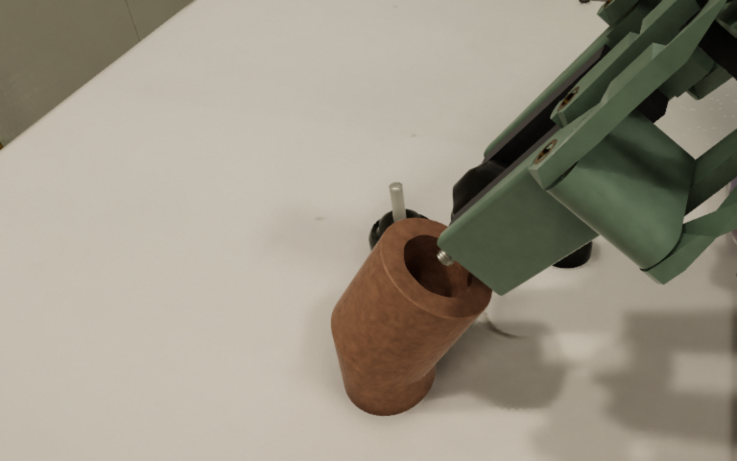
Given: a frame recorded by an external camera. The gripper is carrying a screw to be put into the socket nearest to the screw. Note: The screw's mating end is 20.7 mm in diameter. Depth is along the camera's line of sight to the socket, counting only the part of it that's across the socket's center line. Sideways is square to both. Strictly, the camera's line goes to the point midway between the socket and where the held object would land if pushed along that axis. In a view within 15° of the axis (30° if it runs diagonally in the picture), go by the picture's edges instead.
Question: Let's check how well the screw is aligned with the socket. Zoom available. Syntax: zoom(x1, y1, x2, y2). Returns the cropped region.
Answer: zoom(370, 180, 520, 330)
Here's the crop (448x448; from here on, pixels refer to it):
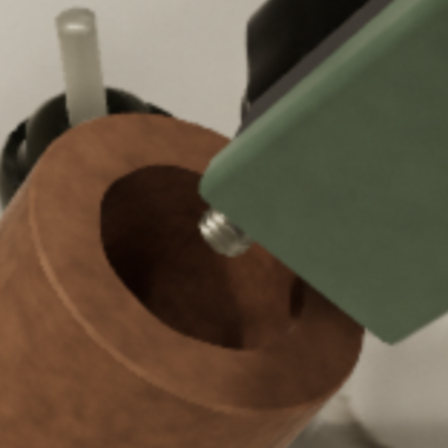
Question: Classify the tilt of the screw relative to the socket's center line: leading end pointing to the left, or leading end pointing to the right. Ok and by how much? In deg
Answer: 7 degrees left
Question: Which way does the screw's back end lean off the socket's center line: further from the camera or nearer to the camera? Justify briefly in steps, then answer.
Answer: If it were straight, the screw would be seen about 50° from end-on
It's seen about 46° from end-on
Its back end leans 50 - 46 = 4° nearer to the camera, so its leading end points further from the camera
Final answer: Nearer
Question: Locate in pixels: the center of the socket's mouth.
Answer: (202, 254)
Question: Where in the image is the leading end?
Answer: (224, 232)
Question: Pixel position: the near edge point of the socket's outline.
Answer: (153, 316)
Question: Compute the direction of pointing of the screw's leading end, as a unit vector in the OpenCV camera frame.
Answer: [-0.46, 0.51, 0.73]
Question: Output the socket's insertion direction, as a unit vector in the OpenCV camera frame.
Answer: [-0.41, 0.63, 0.66]
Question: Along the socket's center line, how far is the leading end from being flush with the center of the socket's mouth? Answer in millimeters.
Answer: 4.1 mm
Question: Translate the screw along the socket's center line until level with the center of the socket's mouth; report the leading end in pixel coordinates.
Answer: (205, 256)
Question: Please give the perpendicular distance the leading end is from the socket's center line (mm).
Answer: 0.3
